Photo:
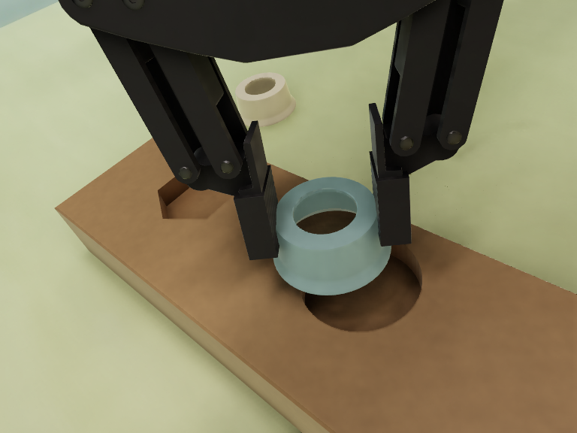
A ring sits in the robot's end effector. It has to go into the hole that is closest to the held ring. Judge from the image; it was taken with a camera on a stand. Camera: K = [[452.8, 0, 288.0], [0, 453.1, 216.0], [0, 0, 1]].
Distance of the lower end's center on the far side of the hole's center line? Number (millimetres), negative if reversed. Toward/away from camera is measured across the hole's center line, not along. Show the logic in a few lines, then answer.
Lower end at [330, 247], hole at [359, 277]
Gap along the axis ≈ 6.9 mm
Pushed straight in, it lands at [333, 261]
Its miss has a component of 19.9 px farther from the camera
Scale that way ≈ 2.61 px/mm
Offset = 19.9 / 2.61 = 7.6 mm
Answer: 7.6
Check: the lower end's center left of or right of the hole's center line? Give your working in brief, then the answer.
Lower end at [330, 247], hole at [359, 277]
Gap along the axis ≈ 6.9 mm
Pushed straight in, it lands at [333, 261]
Its miss has a component of 21.7 px left
Scale that way ≈ 3.27 px/mm
Offset = 21.7 / 3.27 = 6.6 mm
Answer: left
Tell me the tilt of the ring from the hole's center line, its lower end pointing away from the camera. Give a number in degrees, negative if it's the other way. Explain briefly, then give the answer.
Lower end at [330, 247]
10 mm back along its center line: [327, 224]
If it were straight, that would be at [326, 225]
The difference has a component of 0.7 px farther from the camera
At about 2.54 px/mm, that's 0.7 / 2.54 = 0.3 mm
Its top leans asin(0.3 / 10) = 2° that way, so its lower end points closer to the camera
Answer: -2
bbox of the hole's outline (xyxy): [299, 231, 422, 331]
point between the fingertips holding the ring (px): [327, 231]
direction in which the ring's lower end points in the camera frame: [0.18, 0.71, 0.69]
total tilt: 2 degrees
